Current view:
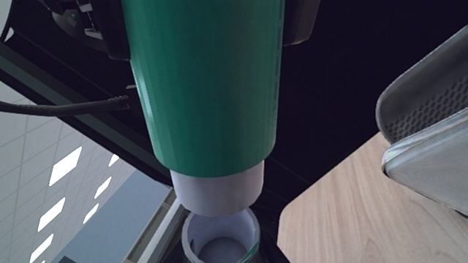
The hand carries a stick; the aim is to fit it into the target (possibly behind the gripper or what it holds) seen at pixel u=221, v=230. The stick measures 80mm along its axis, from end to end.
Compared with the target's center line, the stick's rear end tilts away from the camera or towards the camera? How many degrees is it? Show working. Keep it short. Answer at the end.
Leading end at (219, 180)
30 mm back along its center line: (206, 47)
If it were straight, that would be at (211, 58)
The difference has a component of 13.3 px away from the camera
At about 2.84 px/mm, that's 13.3 / 2.84 = 4.7 mm
Its rear end leans asin(4.7 / 30) = 9° that way, so its leading end points towards the camera
Answer: 9 degrees away
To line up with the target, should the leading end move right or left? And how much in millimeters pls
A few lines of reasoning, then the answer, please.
Leading end at (219, 180), target at (221, 230)
Gap along the axis ≈ 29.5 mm
Pushed straight in, it lands at (222, 238)
Its miss has a component of 1.0 px right
Scale that way ≈ 3.22 px/mm
Offset = 1.0 / 3.22 = 0.3 mm
Answer: 0.3 mm left
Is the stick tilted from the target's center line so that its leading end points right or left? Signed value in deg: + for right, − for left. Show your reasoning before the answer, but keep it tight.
Leading end at (219, 180)
30 mm back along its center line: (206, 47)
If it were straight, that would be at (211, 58)
The difference has a component of 3.8 px left
At about 6.46 px/mm, that's 3.8 / 6.46 = 0.6 mm
Its rear end leans asin(0.6 / 30) = 1° that way, so its leading end points right
Answer: 1
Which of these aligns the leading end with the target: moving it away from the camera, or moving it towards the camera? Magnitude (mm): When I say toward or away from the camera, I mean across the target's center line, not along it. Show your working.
Leading end at (219, 180), target at (221, 230)
Gap along the axis ≈ 29.5 mm
Pushed straight in, it lands at (222, 238)
Its miss has a component of 8.8 px towards the camera
Scale that way ≈ 3.12 px/mm
Offset = 8.8 / 3.12 = 2.8 mm
Answer: 2.8 mm away
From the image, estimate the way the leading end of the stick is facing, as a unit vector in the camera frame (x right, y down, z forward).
[0.03, 0.83, 0.55]
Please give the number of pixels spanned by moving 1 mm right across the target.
3.2
